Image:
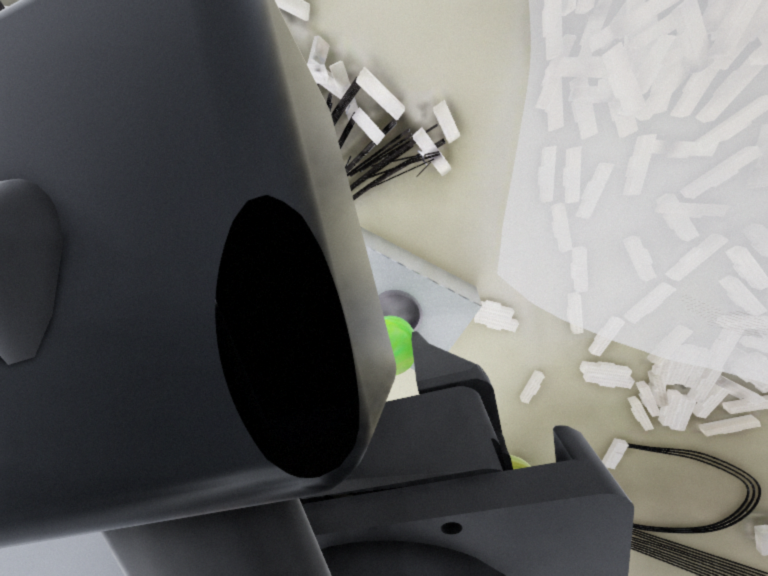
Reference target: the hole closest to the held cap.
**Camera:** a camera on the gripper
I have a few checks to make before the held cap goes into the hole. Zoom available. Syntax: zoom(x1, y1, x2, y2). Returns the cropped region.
zoom(350, 270, 460, 380)
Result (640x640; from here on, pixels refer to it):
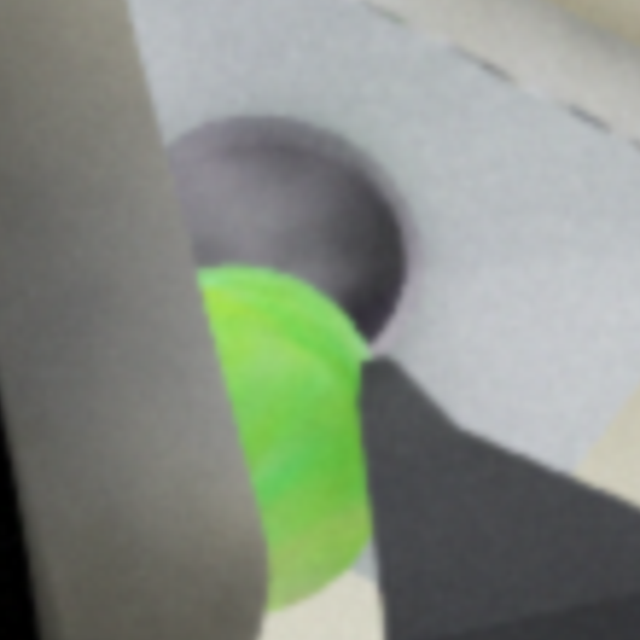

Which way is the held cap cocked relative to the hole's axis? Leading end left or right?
left

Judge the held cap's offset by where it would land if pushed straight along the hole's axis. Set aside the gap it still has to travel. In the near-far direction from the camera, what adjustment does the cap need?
Move it nearer the camera.

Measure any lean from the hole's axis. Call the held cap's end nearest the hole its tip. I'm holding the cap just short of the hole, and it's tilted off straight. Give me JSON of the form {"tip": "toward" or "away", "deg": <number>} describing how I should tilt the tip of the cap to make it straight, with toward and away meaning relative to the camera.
{"tip": "toward", "deg": 10}
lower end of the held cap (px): (237, 396)
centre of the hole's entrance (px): (268, 257)
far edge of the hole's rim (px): (232, 367)
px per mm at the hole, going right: 8.7
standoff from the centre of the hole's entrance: 17 mm
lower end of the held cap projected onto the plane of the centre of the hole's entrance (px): (263, 316)
